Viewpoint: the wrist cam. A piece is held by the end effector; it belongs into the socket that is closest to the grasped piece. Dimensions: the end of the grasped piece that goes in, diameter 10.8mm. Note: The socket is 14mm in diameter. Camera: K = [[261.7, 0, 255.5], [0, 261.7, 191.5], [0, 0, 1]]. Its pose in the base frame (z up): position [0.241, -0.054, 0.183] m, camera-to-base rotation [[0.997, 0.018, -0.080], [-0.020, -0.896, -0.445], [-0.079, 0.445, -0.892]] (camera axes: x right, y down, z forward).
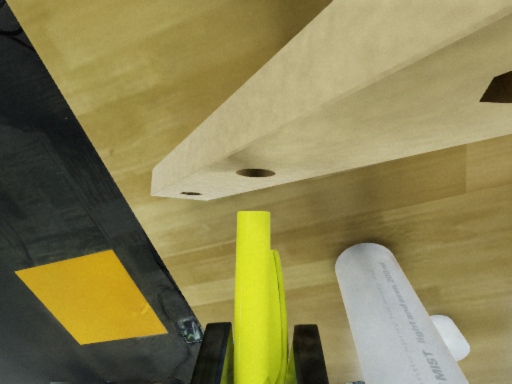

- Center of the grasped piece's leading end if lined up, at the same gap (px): (254, 212)

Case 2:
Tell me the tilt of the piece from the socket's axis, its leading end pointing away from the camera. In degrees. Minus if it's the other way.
-1
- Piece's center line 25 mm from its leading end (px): (253, 291)

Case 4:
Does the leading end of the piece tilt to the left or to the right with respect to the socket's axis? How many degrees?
1° left

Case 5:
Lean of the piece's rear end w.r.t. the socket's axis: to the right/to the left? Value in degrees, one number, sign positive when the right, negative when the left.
+1

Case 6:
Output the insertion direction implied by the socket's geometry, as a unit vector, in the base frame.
[0.00, 0.82, -0.57]

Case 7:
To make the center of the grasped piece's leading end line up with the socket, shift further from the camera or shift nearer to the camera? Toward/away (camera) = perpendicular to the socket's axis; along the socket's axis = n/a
Further

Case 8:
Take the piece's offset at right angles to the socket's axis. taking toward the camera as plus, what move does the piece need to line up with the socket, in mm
-4.8 mm
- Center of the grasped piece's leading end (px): (253, 211)
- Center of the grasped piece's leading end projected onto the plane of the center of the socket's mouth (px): (255, 170)
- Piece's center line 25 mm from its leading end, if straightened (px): (251, 291)

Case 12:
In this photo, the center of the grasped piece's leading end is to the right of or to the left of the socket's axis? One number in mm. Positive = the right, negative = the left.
-0.2
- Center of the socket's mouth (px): (255, 173)

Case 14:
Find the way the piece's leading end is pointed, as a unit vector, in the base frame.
[-0.02, 0.83, -0.56]
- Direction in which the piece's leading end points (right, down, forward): [0.00, -0.99, 0.13]
